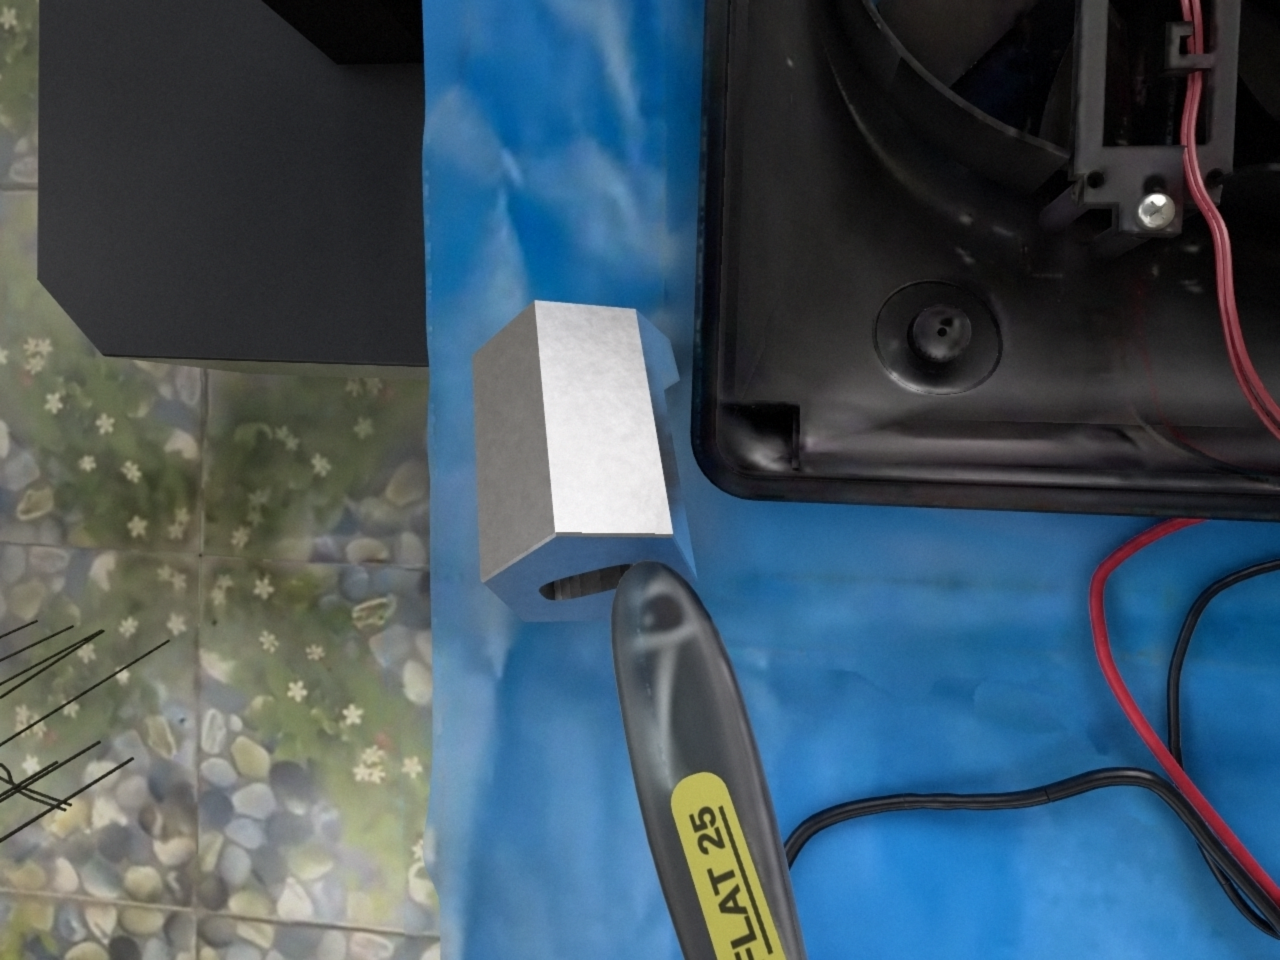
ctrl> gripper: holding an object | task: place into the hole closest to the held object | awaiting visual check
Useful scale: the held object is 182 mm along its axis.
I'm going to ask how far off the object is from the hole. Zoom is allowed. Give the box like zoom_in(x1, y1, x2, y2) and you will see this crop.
zoom_in(270, 260, 970, 960)
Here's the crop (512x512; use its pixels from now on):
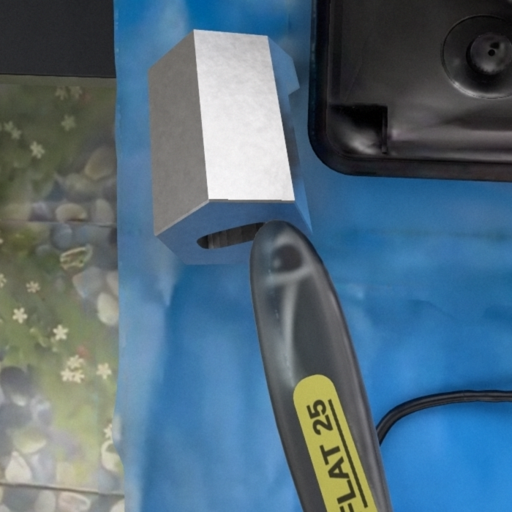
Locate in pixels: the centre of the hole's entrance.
(236, 235)
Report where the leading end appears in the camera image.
(272, 221)
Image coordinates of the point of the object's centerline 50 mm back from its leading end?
(327, 430)
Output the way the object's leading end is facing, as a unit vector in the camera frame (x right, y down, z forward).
[-0.23, -0.82, 0.52]
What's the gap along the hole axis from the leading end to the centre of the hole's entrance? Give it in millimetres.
3.5 mm
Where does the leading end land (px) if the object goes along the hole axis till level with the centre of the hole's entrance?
(270, 209)
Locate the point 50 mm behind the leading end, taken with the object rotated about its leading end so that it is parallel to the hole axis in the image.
(302, 435)
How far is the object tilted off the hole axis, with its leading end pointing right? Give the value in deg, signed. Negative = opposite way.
-6
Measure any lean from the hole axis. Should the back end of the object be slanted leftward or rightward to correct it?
It should be slanted leftward.
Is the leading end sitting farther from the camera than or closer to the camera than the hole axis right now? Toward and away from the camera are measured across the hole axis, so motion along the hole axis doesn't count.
Closer
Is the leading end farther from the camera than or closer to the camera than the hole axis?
Closer
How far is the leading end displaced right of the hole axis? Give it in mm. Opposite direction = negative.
9.6
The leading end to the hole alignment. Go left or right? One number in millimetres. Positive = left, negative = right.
9.6
